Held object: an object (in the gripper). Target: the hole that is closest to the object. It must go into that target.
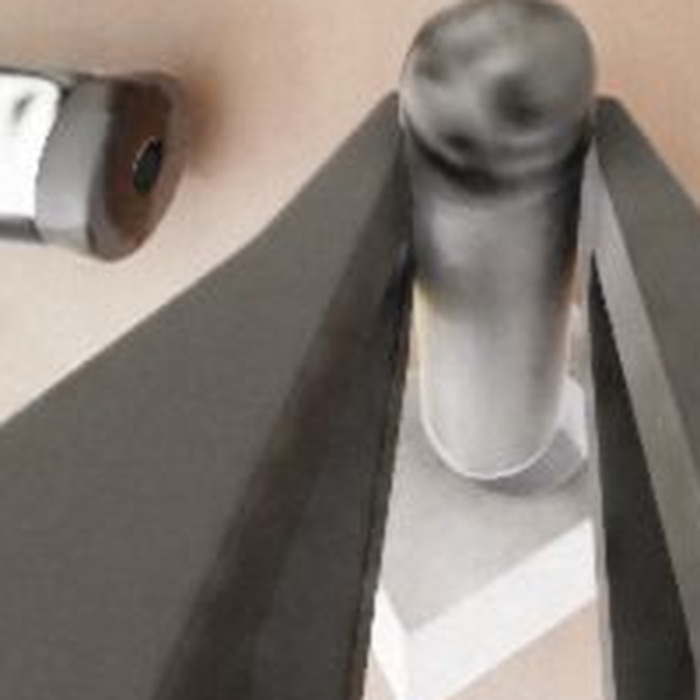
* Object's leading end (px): (491, 423)
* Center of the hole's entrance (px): (520, 425)
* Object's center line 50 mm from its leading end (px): (492, 119)
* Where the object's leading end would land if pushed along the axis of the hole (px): (491, 435)
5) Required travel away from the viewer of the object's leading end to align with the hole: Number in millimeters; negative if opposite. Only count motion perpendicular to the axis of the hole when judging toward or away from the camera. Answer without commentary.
1.3
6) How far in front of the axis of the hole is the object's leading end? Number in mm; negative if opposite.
1.3
